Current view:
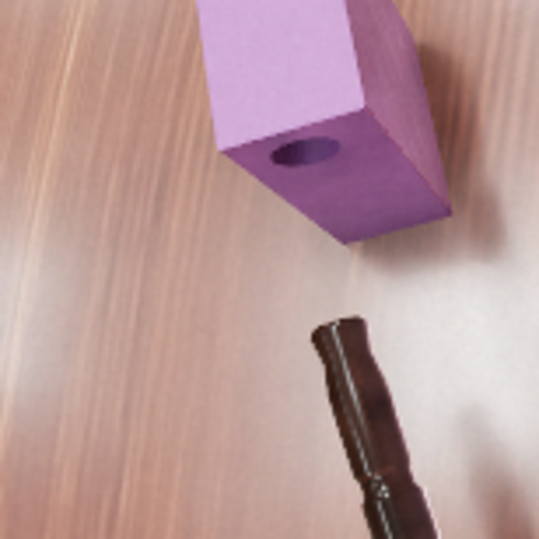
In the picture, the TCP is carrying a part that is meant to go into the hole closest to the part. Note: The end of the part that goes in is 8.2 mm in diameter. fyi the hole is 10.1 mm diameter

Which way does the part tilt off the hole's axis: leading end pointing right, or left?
left
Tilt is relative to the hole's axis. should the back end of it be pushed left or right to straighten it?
left
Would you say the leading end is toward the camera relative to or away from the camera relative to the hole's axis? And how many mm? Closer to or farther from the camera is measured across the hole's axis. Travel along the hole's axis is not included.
0 mm
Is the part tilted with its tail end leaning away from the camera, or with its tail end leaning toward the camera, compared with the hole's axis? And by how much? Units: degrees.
4° away
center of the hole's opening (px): (306, 152)
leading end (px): (337, 323)
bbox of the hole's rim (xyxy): [270, 137, 341, 166]
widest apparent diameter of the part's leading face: 61 px
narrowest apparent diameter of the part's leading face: 9 px
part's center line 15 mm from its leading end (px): (371, 431)
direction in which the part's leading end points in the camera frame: [-0.31, -0.93, 0.19]
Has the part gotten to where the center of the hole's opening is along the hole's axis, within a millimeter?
no
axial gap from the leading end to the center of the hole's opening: 25 mm
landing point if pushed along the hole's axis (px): (305, 152)
